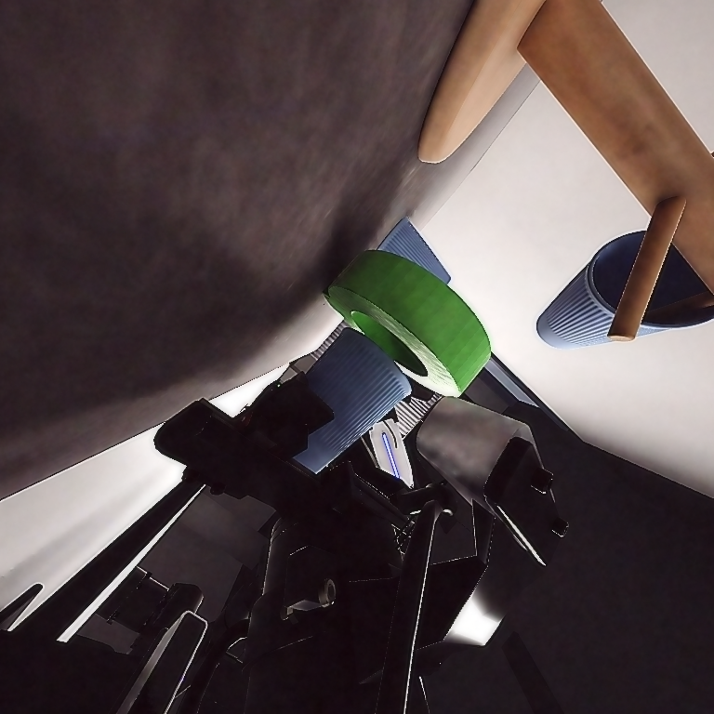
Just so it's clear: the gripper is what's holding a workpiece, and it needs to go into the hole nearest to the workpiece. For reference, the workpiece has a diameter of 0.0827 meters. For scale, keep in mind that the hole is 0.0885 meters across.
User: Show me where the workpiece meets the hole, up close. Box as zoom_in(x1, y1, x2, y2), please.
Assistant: zoom_in(300, 270, 480, 450)
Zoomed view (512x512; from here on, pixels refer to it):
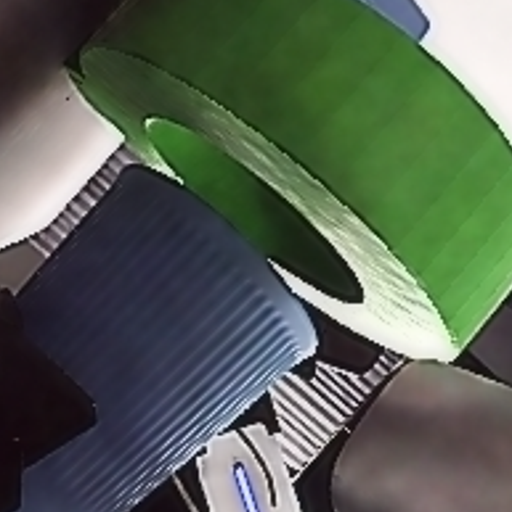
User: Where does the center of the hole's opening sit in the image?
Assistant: [248, 214]
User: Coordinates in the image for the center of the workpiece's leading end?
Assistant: [214, 261]
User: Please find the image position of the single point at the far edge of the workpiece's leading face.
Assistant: [195, 280]
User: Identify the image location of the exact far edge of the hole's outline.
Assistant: [234, 232]
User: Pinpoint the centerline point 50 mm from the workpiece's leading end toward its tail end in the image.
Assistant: [101, 375]
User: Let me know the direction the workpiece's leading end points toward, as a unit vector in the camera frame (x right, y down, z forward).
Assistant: [0.70, -0.68, 0.21]
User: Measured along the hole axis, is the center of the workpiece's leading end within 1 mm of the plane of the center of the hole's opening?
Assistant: no
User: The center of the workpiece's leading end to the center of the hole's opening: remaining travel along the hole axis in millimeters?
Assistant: 19 mm
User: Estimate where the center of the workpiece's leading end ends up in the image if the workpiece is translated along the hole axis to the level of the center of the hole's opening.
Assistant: [252, 216]
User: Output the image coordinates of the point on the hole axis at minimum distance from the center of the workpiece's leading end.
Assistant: [210, 258]
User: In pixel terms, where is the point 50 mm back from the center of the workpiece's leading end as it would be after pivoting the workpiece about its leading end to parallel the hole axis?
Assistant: [110, 380]
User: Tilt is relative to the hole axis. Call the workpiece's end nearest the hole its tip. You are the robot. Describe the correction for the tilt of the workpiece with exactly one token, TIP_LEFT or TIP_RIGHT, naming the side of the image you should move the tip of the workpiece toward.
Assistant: TIP_LEFT
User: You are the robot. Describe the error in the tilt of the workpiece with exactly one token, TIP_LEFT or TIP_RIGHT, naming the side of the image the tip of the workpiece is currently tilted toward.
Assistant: TIP_RIGHT
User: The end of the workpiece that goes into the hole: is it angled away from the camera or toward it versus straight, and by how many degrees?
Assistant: Away from the camera, 9°
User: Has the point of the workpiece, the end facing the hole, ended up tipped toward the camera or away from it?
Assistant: Away from it
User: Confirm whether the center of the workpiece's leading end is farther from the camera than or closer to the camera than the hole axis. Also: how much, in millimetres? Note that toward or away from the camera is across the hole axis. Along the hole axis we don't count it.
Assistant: Hard to tell from this view: somewhere between 15 mm closer and 3 mm farther. A closer look or another angle would help.
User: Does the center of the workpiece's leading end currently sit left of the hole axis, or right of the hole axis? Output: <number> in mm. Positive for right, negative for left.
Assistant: 1
